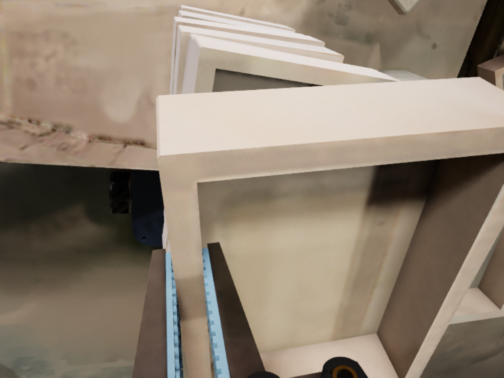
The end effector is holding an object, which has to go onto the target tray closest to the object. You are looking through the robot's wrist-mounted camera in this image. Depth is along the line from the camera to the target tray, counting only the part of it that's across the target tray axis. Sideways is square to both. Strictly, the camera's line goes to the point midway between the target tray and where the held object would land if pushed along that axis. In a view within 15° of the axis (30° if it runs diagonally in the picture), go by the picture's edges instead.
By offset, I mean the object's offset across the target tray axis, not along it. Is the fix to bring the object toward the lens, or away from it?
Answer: Away from the lens, 11.9 mm.

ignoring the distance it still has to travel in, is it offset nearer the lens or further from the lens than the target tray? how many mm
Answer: nearer the lens, 11.9 mm

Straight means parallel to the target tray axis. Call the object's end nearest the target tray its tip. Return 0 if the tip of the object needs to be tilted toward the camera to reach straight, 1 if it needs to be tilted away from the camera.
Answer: 1

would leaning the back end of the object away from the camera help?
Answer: no

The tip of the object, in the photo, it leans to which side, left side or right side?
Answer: right

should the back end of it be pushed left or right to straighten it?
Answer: right

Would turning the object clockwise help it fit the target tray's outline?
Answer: Yes.

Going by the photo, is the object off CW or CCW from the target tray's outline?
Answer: It's off 12° CCW.
